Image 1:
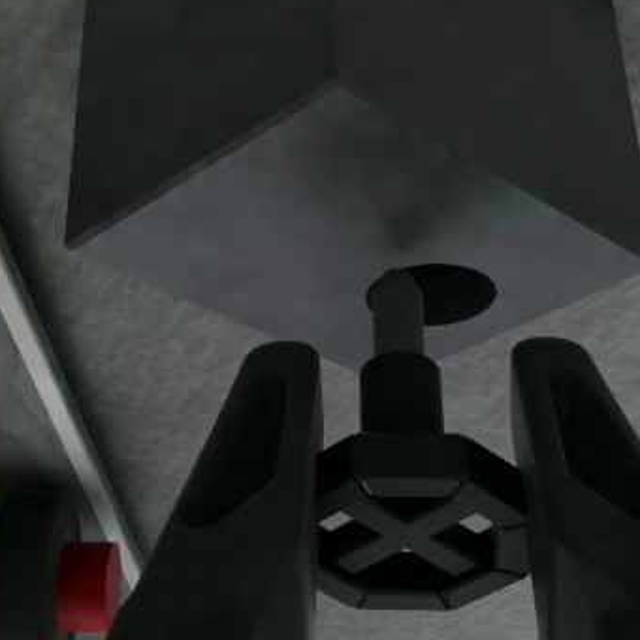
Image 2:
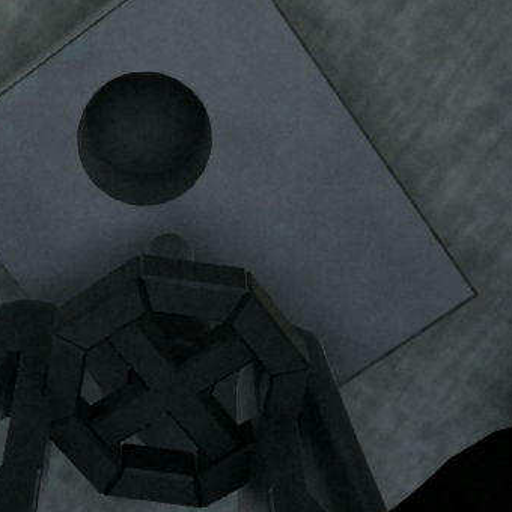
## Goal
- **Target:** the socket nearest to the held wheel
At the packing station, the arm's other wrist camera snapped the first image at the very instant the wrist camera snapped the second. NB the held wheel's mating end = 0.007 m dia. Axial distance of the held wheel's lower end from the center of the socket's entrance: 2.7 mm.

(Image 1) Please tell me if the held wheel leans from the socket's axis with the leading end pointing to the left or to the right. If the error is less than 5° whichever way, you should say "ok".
ok
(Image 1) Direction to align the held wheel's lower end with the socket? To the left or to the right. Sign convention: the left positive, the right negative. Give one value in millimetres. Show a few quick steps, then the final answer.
Leading end at x=396, y=275, socket at x=430, y=296
Gap along the axis ≈ 2.7 mm
Pushed straight in, it lands at x=394, y=250
Its miss has a component of 32.7 px to the left
Scale that way ≈ 10.53 px/mm
Offset = 32.7 / 10.53 = 3.1 mm
Final answer: -3.1
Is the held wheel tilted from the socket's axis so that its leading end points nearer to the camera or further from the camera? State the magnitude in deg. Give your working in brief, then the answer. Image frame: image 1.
If it were straight, the held wheel would be seen about 61° from end-on
It's seen about 50° from end-on
Its back end leans 61 - 50 = 11° nearer to the camera, so its leading end points further from the camera
Final answer: 11° further
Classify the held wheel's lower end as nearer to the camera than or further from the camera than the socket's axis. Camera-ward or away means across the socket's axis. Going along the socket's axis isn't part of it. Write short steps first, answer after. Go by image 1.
Leading end at x=396, y=275, socket at x=430, y=296
Gap along the axis ≈ 2.7 mm
Pushed straight in, it lands at x=394, y=250
Its miss has a component of 47.8 px nearer to the camera
Scale that way ≈ 5.12 px/mm
Offset = 47.8 / 5.12 = 9.3 mm
Final answer: nearer
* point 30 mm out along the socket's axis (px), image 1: x=454, y=605
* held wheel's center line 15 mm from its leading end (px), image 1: x=401, y=411
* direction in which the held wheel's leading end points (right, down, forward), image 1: [0.04, -0.68, 0.73]
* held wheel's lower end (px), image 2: x=169, y=244
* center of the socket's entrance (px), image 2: x=144, y=139
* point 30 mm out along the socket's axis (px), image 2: x=141, y=204
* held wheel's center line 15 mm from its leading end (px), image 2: x=171, y=319
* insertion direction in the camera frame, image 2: [0.03, -0.28, 0.96]
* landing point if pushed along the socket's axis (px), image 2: x=169, y=237
